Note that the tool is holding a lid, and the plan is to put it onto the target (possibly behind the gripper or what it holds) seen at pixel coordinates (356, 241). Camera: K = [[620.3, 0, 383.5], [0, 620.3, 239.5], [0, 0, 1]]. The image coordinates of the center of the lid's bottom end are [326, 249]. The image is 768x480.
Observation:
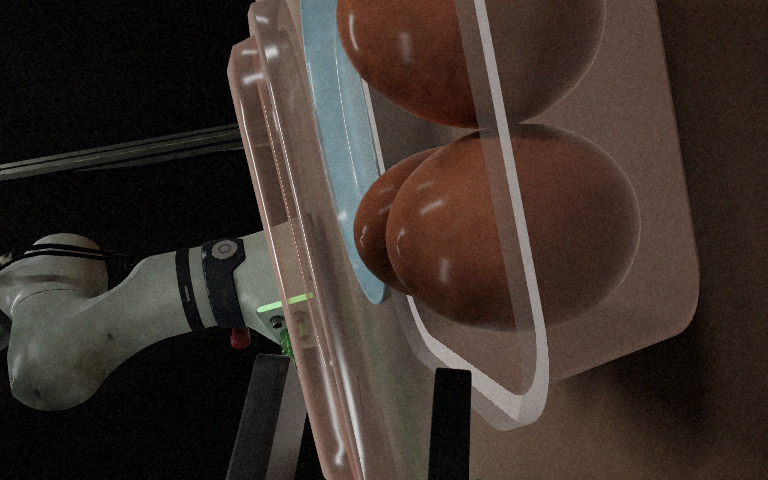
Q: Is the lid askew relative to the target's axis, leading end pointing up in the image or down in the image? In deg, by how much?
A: up, 1.0°
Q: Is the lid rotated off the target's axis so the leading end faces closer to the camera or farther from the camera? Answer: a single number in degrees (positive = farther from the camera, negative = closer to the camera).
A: -1.2
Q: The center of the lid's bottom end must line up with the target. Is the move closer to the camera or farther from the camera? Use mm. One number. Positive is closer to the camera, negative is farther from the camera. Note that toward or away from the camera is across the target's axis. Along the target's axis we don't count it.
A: -2.5
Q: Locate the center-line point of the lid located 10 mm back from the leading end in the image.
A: [285, 258]
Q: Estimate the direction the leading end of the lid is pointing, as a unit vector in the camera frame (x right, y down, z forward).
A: [0.96, -0.23, 0.16]
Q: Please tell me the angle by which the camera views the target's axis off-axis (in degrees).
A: 82.2°
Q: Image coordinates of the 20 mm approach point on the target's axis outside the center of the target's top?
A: [277, 258]
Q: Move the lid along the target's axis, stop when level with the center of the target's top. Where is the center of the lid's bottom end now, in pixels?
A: [358, 242]
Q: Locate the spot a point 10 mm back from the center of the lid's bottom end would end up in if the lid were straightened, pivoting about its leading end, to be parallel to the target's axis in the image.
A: [285, 257]
